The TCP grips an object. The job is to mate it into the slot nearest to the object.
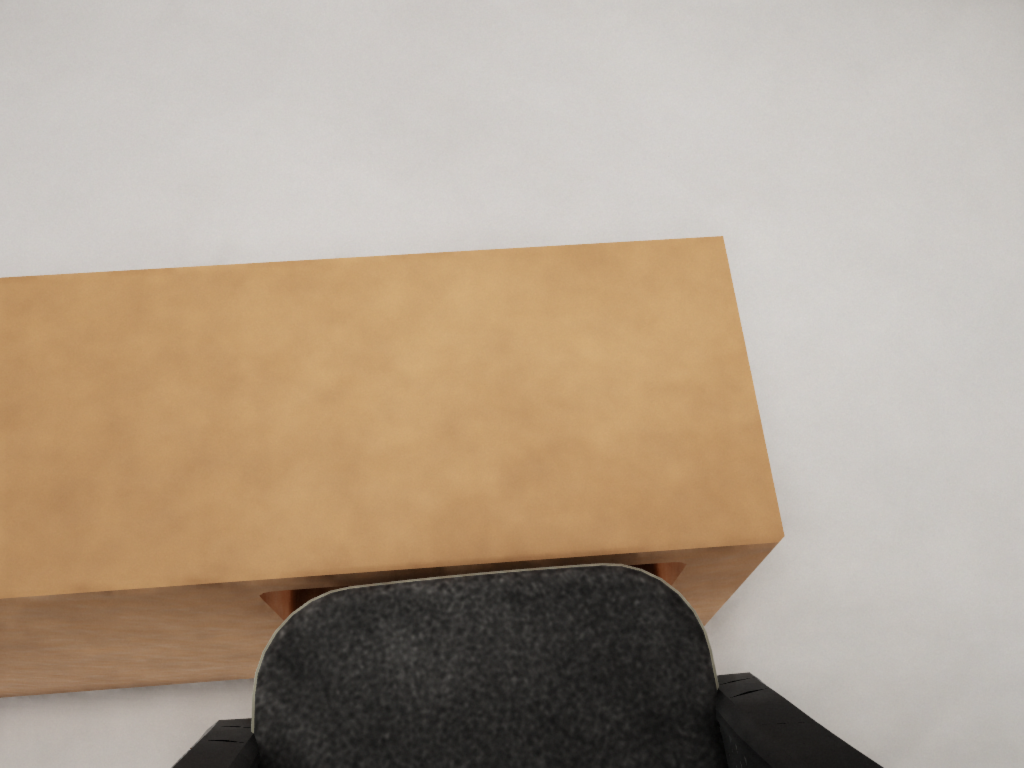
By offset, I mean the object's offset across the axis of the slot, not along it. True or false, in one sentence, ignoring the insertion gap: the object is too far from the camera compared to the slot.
False, it is not too far from the camera.
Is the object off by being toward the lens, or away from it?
Toward the lens, 9.1 mm.
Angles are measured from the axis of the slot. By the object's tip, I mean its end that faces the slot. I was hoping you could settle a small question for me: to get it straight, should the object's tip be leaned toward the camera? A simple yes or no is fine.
Yes
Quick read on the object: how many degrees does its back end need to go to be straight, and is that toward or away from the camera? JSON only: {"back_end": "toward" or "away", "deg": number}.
{"back_end": "away", "deg": 4}
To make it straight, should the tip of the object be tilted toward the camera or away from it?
The tip should be tilted 4° toward the camera.
